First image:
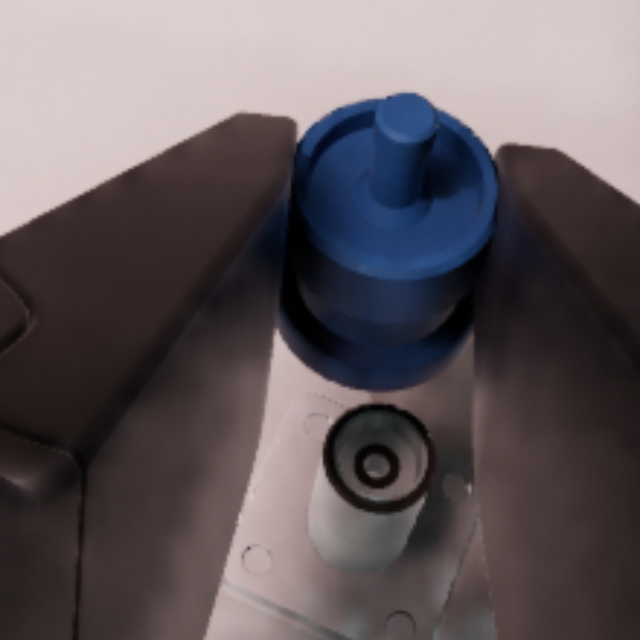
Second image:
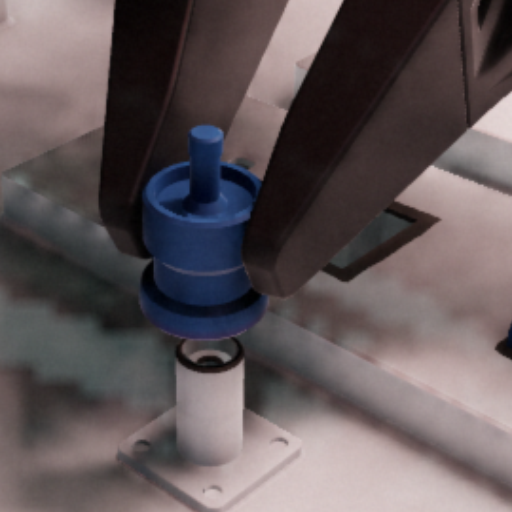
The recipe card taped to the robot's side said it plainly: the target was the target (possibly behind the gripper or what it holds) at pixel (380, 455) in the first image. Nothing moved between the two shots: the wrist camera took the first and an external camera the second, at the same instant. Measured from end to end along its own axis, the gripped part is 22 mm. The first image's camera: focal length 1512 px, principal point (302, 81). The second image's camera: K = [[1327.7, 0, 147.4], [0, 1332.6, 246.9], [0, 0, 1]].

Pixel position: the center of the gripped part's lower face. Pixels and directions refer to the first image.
(373, 298)
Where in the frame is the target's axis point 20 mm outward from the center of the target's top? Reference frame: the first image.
(419, 338)
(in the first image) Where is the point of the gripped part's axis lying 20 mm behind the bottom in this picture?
(404, 133)
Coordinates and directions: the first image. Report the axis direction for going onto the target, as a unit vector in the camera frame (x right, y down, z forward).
[-0.08, 0.56, 0.82]
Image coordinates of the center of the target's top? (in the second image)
(209, 348)
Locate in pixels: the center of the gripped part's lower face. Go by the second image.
(203, 302)
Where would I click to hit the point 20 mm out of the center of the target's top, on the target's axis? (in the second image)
(209, 205)
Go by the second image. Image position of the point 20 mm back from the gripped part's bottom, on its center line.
(205, 148)
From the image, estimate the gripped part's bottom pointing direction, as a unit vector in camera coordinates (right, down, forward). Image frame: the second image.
[0.02, 0.82, 0.57]
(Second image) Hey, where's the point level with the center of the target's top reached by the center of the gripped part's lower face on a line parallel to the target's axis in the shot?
(204, 384)
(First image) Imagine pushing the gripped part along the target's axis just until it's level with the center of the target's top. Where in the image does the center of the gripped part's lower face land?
(356, 366)
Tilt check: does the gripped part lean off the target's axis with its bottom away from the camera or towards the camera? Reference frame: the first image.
towards
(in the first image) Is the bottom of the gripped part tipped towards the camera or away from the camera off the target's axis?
towards
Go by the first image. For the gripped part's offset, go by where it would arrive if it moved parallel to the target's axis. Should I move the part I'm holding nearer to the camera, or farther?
I should move it nearer.
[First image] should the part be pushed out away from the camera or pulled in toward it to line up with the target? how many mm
pulled in toward the camera, 6 mm
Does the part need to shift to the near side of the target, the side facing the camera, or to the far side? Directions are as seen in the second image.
far
